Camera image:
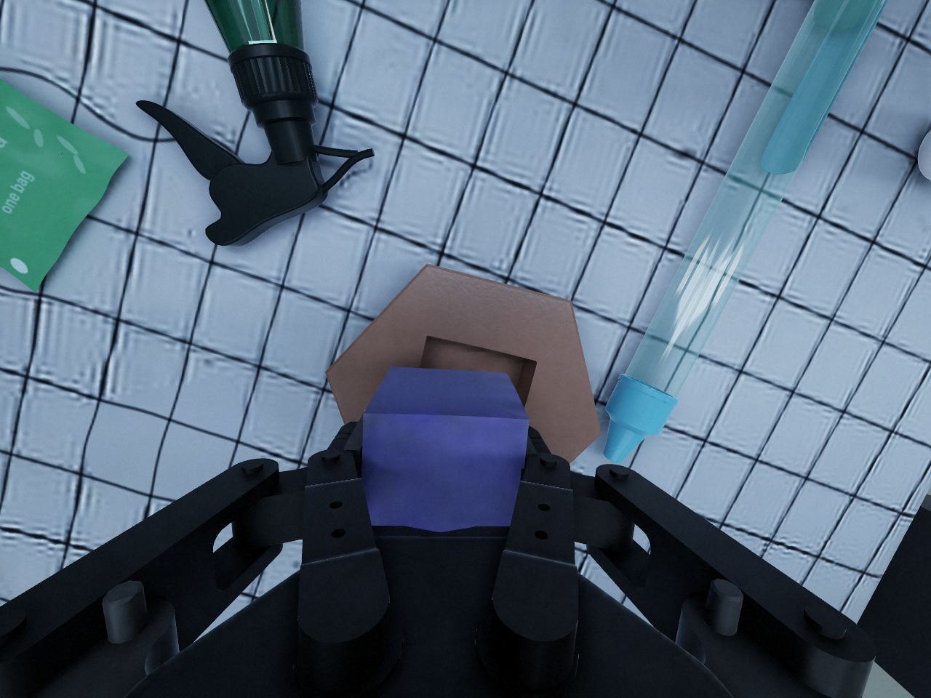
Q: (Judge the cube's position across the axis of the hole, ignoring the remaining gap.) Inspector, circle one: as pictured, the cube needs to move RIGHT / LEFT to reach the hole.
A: Right

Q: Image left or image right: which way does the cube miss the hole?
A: Image left

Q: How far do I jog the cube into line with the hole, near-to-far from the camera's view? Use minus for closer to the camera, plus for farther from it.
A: -1.3 mm

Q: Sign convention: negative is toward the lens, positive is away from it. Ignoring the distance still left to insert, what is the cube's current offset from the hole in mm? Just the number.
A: 1.3

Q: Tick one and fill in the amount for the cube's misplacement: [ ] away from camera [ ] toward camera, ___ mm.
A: Away from camera, 1.3 mm

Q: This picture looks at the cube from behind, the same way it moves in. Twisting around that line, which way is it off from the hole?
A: Counterclockwise.

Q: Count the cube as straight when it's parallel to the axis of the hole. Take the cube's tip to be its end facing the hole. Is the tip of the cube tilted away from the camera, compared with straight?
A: No
